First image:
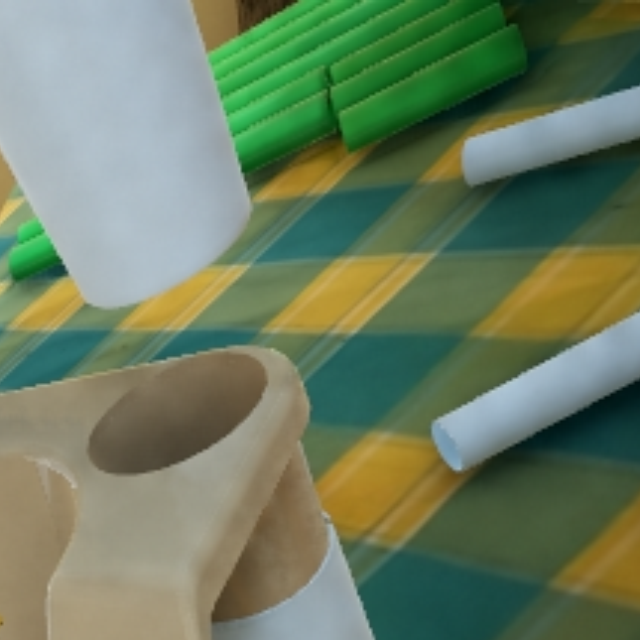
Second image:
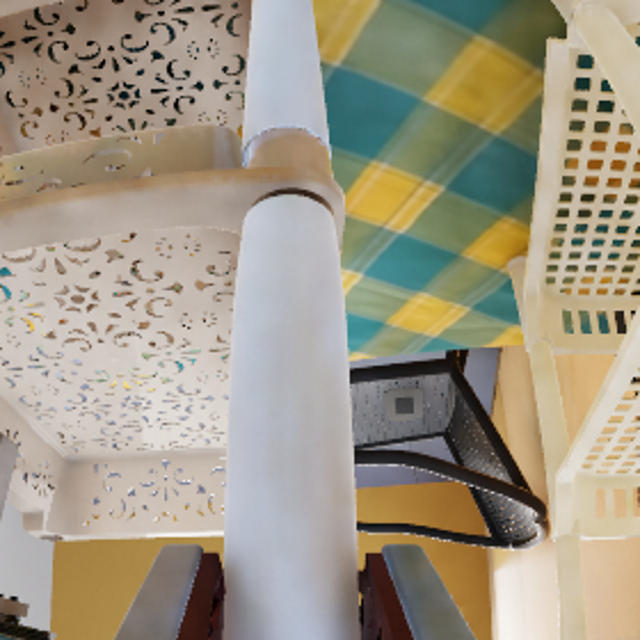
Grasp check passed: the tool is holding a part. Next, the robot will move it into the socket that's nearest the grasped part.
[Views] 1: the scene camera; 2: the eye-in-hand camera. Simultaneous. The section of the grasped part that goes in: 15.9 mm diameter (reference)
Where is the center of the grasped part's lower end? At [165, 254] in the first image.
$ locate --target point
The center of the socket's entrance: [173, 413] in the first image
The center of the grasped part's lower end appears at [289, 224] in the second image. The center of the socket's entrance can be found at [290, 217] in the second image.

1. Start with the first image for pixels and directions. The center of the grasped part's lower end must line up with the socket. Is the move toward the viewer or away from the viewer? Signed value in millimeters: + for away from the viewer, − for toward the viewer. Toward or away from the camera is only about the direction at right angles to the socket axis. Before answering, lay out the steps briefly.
The first image: leading end at [165, 254], socket at [173, 413]
The second image: leading end at [289, 224], socket at [290, 217]
Let g be the gap along the axis, d the offset away from the first image's camera, and s the offset to the right in the first image
s ≈ 4.7 mm
In the first image it looks 12.5 mm out along the axis: 0.87 g + 0.49 d - 0.01 s = 12.5
In the second image it looks 1.2 mm out along the axis: 0.72 g - 0.58 d - 0.39 s = 1.2
Solving: g = 10.2 mm, d = 7.5 mm
So: -7.5

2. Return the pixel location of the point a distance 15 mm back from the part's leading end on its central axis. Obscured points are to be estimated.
[93, 86]

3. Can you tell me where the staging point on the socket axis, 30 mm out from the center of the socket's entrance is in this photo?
[19, 85]

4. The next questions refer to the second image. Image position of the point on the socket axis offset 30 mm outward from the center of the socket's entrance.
[292, 347]

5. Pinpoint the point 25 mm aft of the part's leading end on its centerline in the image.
[289, 345]

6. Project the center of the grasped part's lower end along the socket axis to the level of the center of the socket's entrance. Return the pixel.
[288, 185]

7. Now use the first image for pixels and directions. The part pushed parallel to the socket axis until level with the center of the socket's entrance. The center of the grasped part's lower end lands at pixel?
[207, 352]
